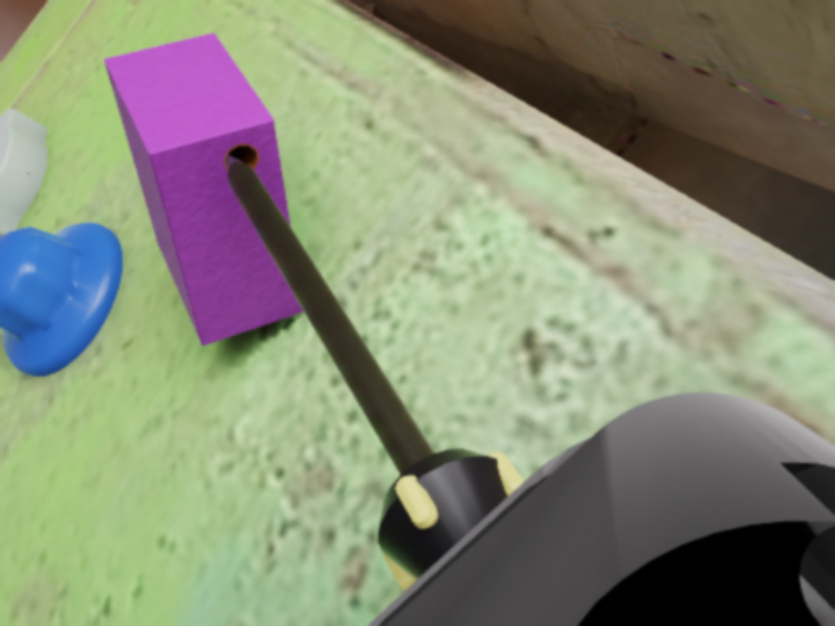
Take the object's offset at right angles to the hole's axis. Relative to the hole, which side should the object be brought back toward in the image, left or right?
Right

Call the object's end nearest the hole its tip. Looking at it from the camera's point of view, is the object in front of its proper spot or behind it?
front
